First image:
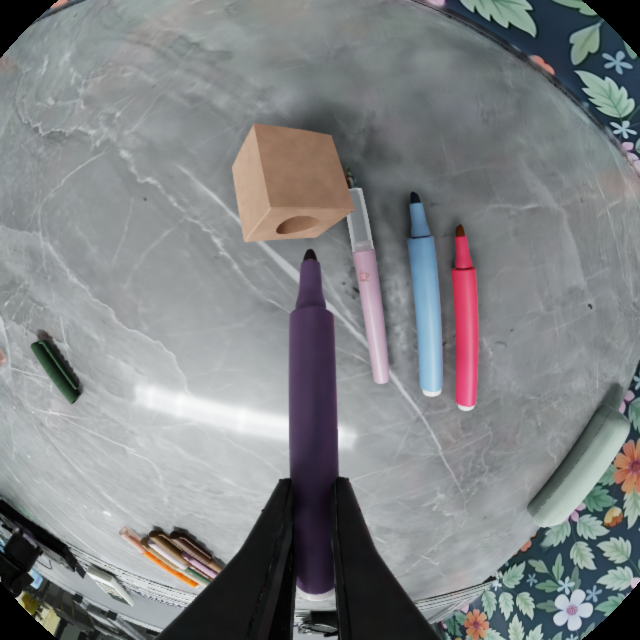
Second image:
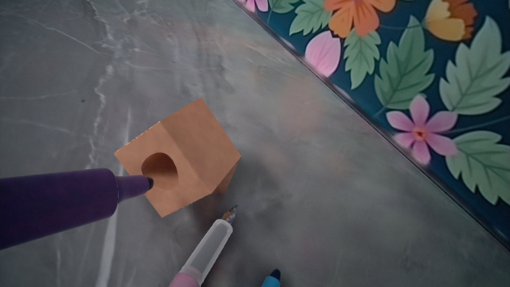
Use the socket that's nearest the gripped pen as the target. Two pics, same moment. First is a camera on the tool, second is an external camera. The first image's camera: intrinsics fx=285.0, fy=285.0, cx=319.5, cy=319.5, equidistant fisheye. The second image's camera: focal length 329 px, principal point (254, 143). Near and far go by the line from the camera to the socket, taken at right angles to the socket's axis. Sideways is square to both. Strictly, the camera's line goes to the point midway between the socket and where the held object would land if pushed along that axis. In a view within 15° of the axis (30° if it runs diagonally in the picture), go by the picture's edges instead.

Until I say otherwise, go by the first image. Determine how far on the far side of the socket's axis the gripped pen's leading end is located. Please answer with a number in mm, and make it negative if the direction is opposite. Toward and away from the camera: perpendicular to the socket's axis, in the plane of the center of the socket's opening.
-2.8

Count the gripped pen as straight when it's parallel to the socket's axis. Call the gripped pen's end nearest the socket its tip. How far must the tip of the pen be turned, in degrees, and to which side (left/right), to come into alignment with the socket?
11.1 degrees, left

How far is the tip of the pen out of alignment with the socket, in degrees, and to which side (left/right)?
11.1 degrees, right

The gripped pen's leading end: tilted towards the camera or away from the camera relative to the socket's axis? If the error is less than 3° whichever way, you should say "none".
Away

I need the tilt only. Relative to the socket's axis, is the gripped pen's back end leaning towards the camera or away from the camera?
Towards
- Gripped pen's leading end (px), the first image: (310, 248)
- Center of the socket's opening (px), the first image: (297, 225)
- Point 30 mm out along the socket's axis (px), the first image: (314, 298)
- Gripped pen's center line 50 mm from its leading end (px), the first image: (312, 384)
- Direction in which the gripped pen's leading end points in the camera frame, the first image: [-0.02, -0.95, 0.32]
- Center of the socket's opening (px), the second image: (160, 172)
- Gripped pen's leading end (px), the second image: (152, 183)
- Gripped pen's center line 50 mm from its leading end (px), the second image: (24, 208)
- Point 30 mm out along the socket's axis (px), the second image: (112, 211)
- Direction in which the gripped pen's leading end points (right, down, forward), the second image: [0.32, -0.01, 0.95]
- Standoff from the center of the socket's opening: 11.3 mm
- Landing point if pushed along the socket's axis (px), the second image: (168, 170)
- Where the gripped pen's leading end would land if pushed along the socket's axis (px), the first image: (303, 221)

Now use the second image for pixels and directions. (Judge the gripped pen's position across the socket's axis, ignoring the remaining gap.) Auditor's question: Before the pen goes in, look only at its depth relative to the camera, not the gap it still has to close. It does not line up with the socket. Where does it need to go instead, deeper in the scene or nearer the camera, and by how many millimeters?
Deeper in the scene, 3.8 mm

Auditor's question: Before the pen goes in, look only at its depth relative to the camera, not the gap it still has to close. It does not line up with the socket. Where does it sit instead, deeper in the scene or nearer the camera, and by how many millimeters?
Nearer the camera, 3.8 mm
